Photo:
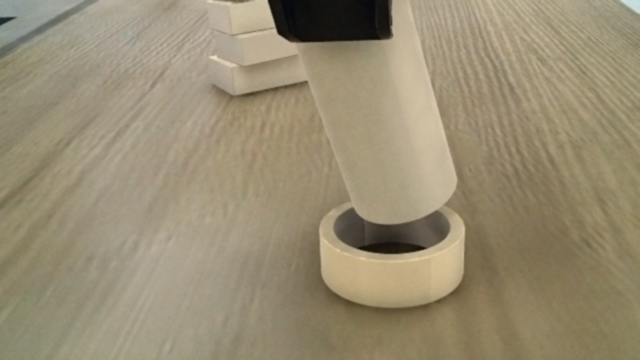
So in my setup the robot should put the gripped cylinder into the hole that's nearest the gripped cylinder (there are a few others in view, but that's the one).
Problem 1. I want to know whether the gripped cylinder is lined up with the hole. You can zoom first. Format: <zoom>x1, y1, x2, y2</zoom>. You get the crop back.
<zoom>240, 0, 570, 330</zoom>
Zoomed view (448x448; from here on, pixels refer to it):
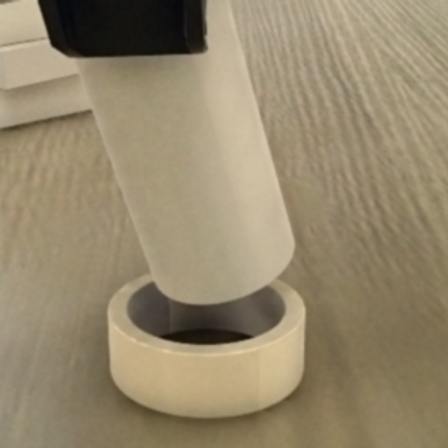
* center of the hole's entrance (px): [205, 305]
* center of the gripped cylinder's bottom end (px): [223, 259]
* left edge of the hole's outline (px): [126, 305]
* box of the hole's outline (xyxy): [126, 271, 285, 343]
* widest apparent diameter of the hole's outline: 159 px
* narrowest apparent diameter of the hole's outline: 72 px
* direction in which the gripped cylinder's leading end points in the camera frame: [0.31, 0.80, 0.52]
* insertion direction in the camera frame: [0.05, 0.91, 0.40]
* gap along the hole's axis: 12 mm
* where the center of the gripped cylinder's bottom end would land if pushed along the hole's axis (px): [223, 310]
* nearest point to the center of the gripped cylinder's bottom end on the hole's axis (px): [205, 254]

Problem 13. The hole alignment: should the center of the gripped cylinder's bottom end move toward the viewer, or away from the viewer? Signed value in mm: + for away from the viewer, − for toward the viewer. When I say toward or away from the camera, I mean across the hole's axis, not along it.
2

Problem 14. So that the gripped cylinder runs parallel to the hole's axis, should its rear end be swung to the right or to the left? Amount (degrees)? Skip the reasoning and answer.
right, 15°

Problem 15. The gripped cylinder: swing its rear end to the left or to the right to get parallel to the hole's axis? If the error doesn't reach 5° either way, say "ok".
right

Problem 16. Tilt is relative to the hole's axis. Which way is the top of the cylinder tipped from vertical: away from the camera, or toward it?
toward

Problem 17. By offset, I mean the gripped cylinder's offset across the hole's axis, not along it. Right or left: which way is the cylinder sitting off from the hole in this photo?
right

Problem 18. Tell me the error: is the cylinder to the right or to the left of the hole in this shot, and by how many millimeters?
To the right, 4 millimeters
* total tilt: 18°
